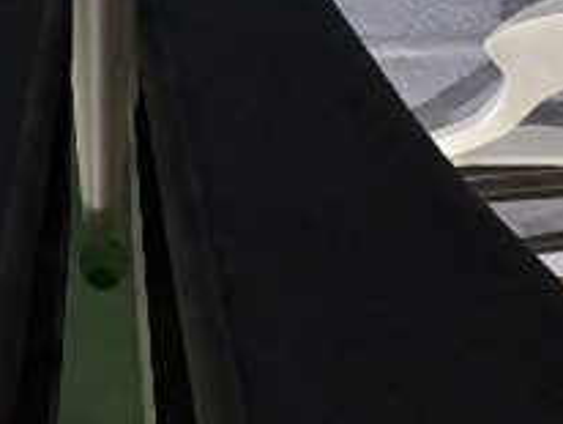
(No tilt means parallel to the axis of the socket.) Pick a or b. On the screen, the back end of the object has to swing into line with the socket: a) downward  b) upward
a
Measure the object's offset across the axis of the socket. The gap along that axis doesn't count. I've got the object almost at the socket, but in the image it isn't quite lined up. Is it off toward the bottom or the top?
top
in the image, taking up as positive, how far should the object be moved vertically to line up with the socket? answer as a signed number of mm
-4.3 mm
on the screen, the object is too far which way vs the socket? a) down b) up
b
